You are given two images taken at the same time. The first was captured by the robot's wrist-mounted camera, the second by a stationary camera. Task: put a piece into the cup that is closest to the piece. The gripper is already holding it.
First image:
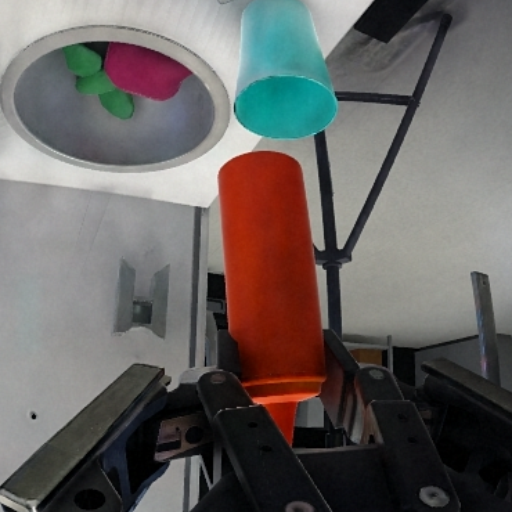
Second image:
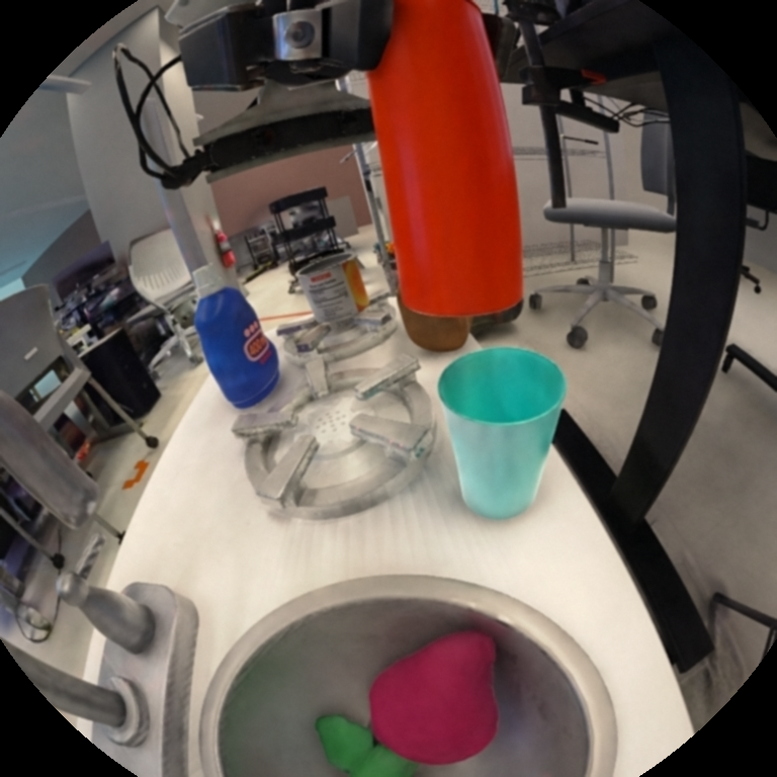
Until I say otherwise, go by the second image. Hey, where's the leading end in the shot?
(462, 296)

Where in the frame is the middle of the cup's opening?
(501, 379)

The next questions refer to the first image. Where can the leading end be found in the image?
(259, 173)

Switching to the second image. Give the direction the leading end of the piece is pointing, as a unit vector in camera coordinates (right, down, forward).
[0.16, 0.83, 0.53]

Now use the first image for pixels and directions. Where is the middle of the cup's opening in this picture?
(286, 110)

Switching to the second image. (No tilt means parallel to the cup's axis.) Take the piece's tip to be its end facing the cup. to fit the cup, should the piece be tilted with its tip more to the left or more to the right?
right

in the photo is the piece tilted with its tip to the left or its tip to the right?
left

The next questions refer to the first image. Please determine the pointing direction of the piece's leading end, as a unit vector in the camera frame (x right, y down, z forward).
[-0.03, -0.96, 0.27]

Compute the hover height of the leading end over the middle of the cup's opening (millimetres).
35.9 mm

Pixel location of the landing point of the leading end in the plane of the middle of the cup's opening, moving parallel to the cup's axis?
(257, 107)

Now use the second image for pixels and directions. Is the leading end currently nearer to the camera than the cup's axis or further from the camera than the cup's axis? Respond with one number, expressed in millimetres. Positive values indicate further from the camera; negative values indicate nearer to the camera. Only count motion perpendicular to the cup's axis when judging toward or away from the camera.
-7.8

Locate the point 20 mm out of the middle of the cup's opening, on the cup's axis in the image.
(500, 330)

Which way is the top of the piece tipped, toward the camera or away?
away

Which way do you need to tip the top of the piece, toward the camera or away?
toward

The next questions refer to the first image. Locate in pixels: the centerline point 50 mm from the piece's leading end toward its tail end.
(271, 286)

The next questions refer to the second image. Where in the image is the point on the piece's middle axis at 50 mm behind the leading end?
(441, 125)

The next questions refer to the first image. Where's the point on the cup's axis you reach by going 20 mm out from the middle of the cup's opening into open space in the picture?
(288, 144)

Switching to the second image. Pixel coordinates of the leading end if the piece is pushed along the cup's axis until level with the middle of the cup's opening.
(472, 393)

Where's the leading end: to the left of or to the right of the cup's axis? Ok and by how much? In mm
left, 10.8 mm

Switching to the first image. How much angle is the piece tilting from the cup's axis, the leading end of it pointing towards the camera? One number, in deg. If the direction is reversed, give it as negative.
0
